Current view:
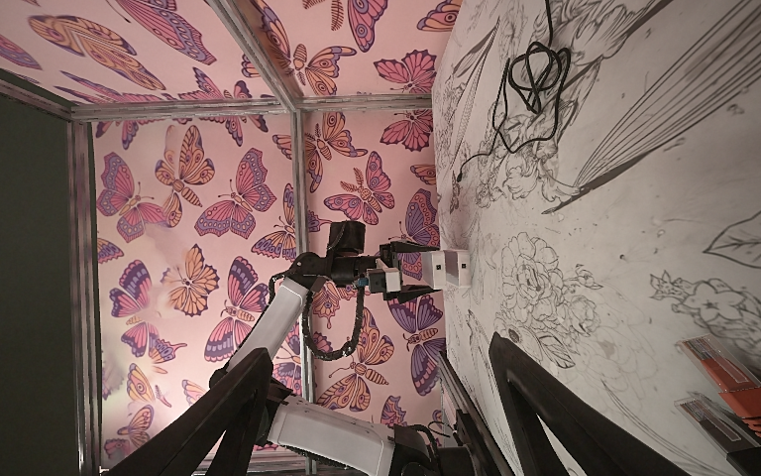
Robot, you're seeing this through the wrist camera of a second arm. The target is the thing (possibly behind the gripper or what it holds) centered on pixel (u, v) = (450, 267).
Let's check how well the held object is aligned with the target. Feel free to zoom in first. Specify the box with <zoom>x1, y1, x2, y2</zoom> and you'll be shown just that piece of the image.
<zoom>420, 200, 520, 300</zoom>
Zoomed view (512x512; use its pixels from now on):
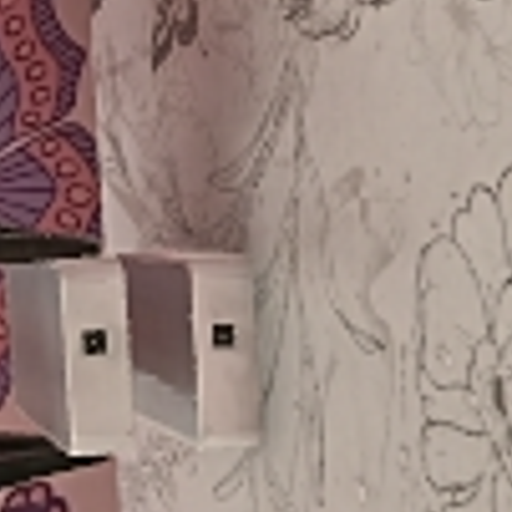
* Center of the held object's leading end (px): (93, 338)
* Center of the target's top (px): (153, 341)
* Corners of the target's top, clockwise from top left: (112, 252), (190, 255), (202, 453), (122, 411)
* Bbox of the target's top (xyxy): [112, 252, 202, 453]
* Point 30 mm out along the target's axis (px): (75, 345)
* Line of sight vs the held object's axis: 76°
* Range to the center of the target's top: 48.9 cm
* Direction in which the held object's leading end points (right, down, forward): [1.00, -0.07, 0.02]
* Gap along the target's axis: 25.5 mm
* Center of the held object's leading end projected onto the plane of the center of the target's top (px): (161, 335)
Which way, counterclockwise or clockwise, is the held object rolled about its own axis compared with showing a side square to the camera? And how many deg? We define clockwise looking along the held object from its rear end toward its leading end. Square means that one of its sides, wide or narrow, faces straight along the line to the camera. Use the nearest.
8° clockwise
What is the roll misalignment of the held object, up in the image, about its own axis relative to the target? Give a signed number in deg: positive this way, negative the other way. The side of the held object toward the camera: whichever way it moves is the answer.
-2
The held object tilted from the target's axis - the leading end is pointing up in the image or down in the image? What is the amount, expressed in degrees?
1° up
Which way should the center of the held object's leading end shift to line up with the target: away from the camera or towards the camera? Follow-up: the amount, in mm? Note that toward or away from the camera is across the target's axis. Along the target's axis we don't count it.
Hard to tell from this view: probably between 7.0 mm towards and 21.0 mm away. A closer look or another angle would help.
